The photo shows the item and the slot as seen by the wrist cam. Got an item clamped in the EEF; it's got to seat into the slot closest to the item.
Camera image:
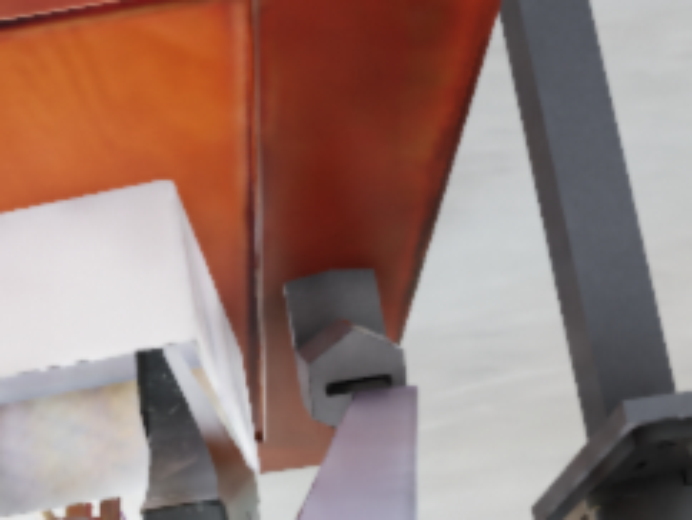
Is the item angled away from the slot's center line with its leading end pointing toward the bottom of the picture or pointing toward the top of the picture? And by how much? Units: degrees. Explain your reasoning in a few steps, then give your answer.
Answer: Leading end at (385, 393)
50 mm back along its center line: (381, 413)
If it were straight, that would be at (418, 423)
The difference has a component of 10.2 px toward the top of the picture
At about 3.65 px/mm, that's 10.2 / 3.65 = 2.8 mm
Its rear end leans asin(2.8 / 50) = 3° that way, so its leading end points toward the bottom of the picture
Answer: down, 3 deg
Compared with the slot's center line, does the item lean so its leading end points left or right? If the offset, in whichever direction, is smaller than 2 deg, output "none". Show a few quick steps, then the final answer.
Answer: Leading end at (385, 393)
50 mm back along its center line: (381, 413)
If it were straight, that would be at (418, 423)
The difference has a component of 37.1 px left
At about 3.64 px/mm, that's 37.1 / 3.64 = 10.2 mm
Its rear end leans asin(10.2 / 50) = 12° that way, so its leading end points right
Answer: right
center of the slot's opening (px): (358, 385)
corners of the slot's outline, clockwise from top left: (324, 383), (391, 373), (393, 386), (325, 397)
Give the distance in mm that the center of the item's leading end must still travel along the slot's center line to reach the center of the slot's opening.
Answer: Hard to tell when looking along the axis: about 0 to 16 mm. A look from the side would settle it.
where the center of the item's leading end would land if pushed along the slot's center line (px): (384, 392)
